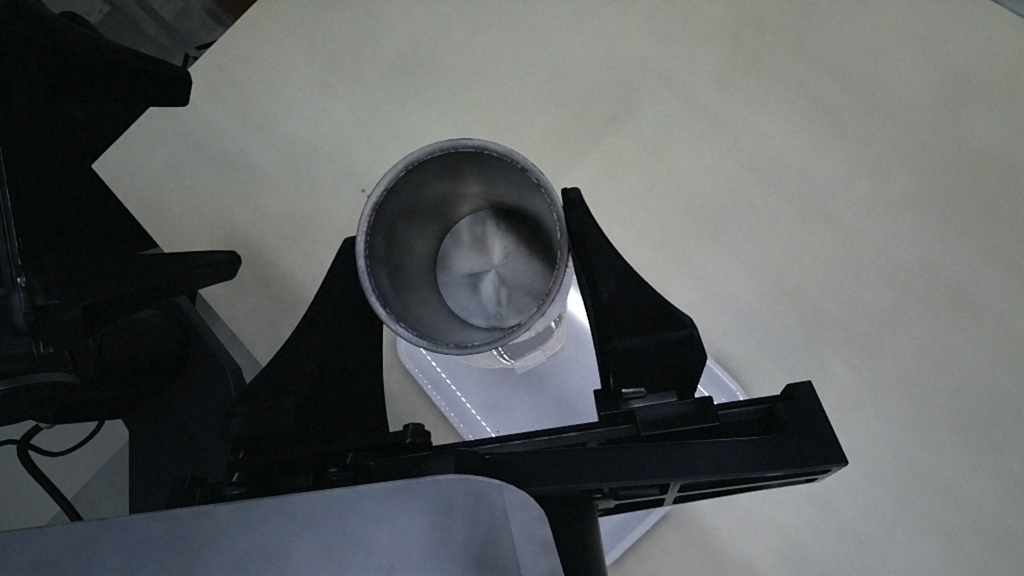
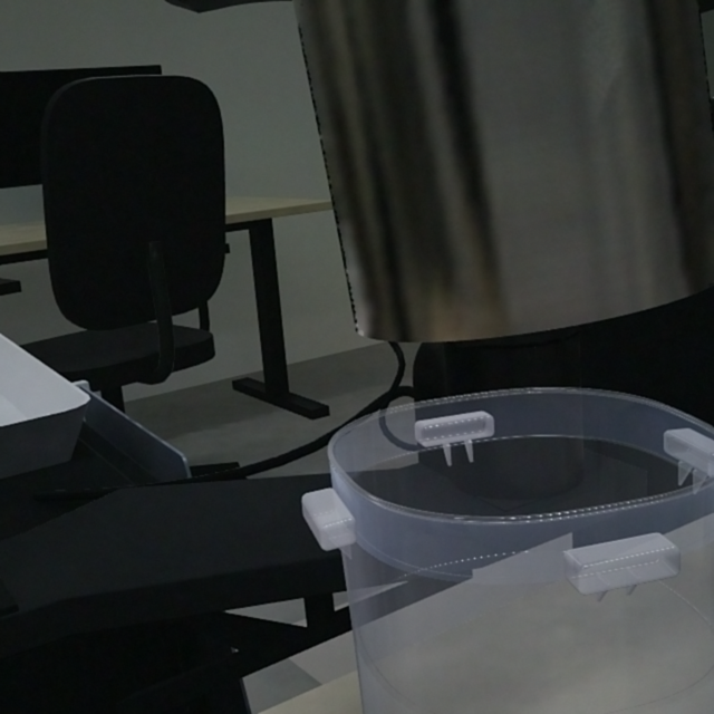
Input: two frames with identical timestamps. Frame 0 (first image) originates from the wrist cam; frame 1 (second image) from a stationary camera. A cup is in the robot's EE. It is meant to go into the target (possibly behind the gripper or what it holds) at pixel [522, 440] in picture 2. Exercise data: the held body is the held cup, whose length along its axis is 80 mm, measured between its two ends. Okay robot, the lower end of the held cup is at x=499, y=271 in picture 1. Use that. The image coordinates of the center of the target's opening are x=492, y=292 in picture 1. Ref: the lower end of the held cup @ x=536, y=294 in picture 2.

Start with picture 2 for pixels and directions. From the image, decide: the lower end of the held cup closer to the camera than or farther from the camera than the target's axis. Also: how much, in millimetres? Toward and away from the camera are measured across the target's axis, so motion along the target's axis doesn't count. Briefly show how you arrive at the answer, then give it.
Picture 2: leading end at x=536, y=294, target at x=522, y=440
Picture 1: leading end at x=499, y=271, target at x=492, y=292
Let g be the gap along the axis, d the offset away from picture 2's camera, and s the offset to the right in picture 2
s ≈ 3.9 mm
In picture 2 it looks 27.4 mm out along the axis: 0.95 g + 0.32 d = 27.4
In picture 1 it looks 9.4 mm across the axis (right is positive): -0.76 d + 0.65 s = 9.4
Solving: g = 31.9 mm, d = -9.0 mm
=> 9.0 mm closer

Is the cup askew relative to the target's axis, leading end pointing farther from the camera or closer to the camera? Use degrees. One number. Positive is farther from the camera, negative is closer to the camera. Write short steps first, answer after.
If it were straight, the cup would be seen about 79° from end-on
It's seen about 80° from end-on
Its top leans 80 - 79 = 1° farther from the camera, so its leading end points closer to the camera
=> -1

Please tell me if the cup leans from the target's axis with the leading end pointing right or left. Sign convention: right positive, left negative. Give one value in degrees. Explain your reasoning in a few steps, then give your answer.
Leading end at x=536, y=294
50 mm back along its center line: x=493, y=21
If it were straight, that would be at x=525, y=16
The difference has a component of 32.1 px left
At about 5.71 px/mm, that's 32.1 / 5.71 = 5.6 mm
Its top leans asin(5.6 / 50) = 6° that way, so its leading end points right
=> 6

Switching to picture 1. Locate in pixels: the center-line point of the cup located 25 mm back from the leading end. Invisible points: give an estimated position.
x=490, y=265

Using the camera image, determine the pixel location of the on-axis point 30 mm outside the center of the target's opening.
x=482, y=281

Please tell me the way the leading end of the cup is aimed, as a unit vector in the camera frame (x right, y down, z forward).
[0.14, 0.07, 0.99]

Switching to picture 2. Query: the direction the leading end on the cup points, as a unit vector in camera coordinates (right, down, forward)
[0.19, 0.96, 0.20]

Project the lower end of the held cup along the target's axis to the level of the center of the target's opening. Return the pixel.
x=542, y=455

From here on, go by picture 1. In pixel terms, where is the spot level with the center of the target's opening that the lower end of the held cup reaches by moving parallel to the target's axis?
x=509, y=284

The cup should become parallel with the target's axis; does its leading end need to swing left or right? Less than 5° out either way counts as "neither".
neither

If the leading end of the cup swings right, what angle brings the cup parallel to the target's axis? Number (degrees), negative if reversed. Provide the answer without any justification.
-1

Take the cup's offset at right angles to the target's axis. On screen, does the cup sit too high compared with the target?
Yes

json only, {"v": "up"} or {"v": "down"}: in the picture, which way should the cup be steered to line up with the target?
{"v": "down"}
